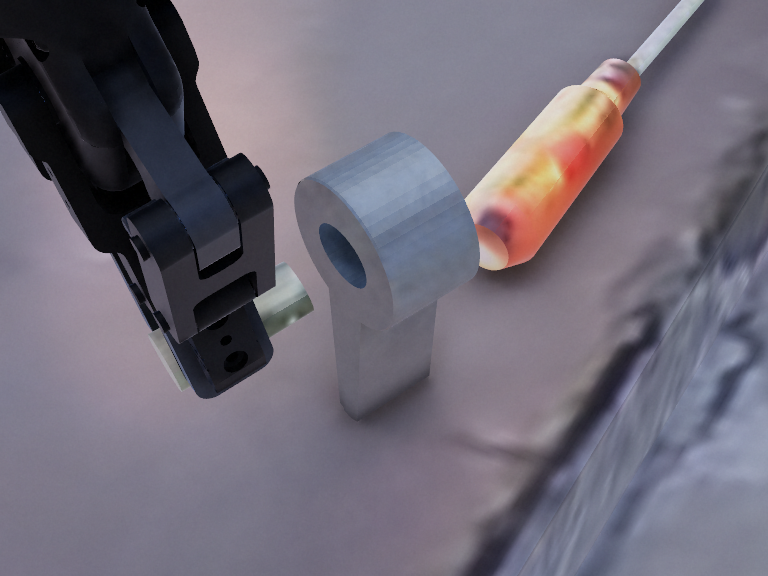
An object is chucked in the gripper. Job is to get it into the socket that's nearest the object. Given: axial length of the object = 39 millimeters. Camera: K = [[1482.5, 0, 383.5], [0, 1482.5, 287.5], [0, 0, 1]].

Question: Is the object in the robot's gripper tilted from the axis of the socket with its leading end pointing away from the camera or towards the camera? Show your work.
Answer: If it were straight, the object would be seen about 71° from end-on
It's seen about 81° from end-on
Its rear end leans 81 - 71 = 10° away from the camera, so its leading end points towards the camera
Answer: towards
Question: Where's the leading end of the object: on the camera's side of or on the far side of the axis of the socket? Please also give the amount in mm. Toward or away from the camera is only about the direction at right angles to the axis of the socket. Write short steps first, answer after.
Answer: Leading end at (298, 286), socket at (342, 255)
Gap along the axis ≈ 14.2 mm
Pushed straight in, it lands at (343, 260)
Its miss has a component of 1.9 px away from the camera
Scale that way ≈ 1.39 px/mm
Offset = 1.9 / 1.39 = 1.4 mm
Answer: far side, 1.4 mm
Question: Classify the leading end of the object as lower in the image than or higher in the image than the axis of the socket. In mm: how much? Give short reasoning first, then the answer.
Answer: Leading end at (298, 286), socket at (342, 255)
Gap along the axis ≈ 14.2 mm
Pushed straight in, it lands at (343, 260)
Its miss has a component of 4.5 px down in the image
Scale that way ≈ 3.86 px/mm
Offset = 4.5 / 3.86 = 1.2 mm
Answer: lower, 1.2 mm
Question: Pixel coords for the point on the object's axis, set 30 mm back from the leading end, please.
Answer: (195, 344)
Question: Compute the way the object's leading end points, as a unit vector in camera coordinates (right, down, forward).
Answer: [0.85, -0.49, 0.21]
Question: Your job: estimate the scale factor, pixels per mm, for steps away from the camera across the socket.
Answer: 1.4
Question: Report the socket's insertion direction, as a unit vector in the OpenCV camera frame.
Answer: [0.80, -0.47, 0.37]
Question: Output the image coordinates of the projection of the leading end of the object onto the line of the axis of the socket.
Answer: (297, 281)
